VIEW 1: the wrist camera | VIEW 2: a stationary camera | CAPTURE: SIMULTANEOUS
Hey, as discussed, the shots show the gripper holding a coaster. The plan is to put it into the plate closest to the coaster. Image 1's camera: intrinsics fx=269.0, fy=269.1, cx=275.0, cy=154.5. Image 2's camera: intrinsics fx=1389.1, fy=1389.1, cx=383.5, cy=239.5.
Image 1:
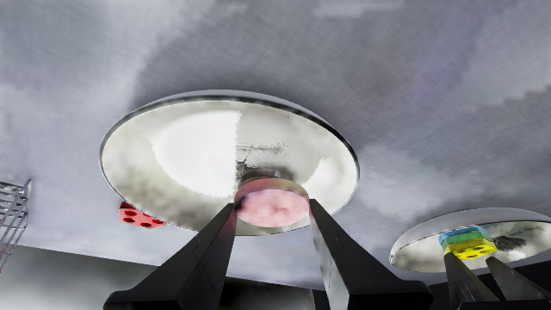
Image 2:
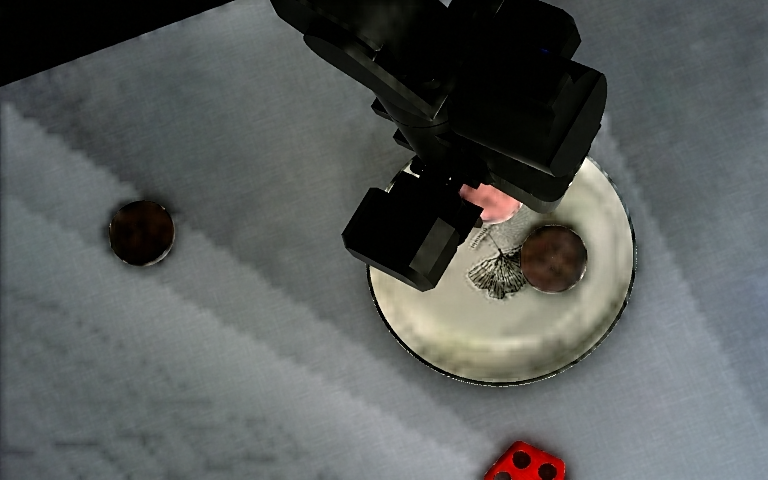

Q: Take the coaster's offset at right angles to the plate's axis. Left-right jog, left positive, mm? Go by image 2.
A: -5.2 mm

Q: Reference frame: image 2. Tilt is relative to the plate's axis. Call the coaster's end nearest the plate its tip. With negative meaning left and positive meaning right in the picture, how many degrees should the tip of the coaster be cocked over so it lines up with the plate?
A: -3°

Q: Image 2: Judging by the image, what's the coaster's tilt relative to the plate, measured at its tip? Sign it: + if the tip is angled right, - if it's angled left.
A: 3°

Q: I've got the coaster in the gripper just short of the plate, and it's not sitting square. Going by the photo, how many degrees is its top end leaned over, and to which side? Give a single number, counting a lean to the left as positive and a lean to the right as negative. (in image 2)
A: 3°

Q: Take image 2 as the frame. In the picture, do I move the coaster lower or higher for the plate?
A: Move it lower in the picture.

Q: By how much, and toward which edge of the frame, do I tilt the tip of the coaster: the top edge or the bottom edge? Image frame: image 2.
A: 2° toward the top edge

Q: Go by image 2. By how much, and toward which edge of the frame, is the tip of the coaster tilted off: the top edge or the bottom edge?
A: 2° toward the bottom edge

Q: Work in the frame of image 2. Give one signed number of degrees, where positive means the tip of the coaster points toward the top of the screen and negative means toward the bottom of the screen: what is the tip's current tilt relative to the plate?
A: -2
